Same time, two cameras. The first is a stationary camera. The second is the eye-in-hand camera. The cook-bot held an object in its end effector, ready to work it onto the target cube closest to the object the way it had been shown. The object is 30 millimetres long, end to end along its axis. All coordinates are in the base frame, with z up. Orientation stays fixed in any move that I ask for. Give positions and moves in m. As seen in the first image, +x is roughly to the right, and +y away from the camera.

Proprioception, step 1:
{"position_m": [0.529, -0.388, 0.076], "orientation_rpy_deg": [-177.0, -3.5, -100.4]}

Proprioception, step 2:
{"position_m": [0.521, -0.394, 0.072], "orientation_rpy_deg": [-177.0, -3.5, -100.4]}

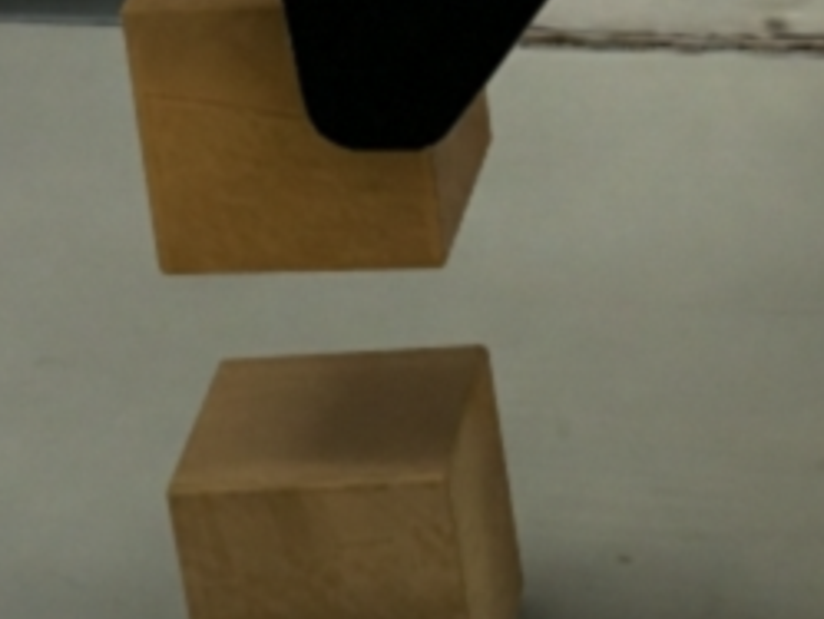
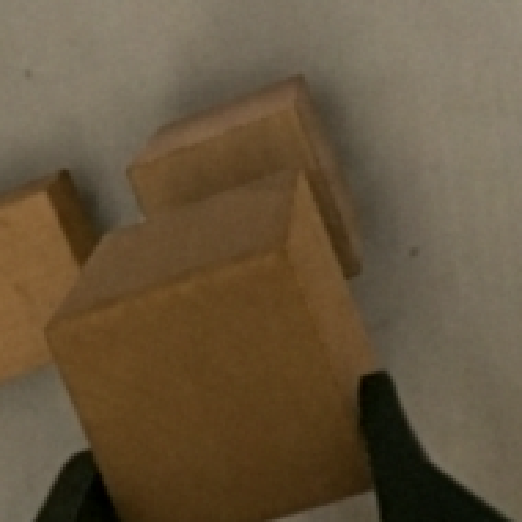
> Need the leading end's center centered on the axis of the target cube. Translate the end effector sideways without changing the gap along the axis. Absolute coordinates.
[0.518, -0.394, 0.072]
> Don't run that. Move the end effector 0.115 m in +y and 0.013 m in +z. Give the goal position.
[0.521, -0.279, 0.085]
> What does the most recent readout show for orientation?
[-177.0, -3.5, -100.4]
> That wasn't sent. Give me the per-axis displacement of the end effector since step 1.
[-0.008, -0.006, -0.004]
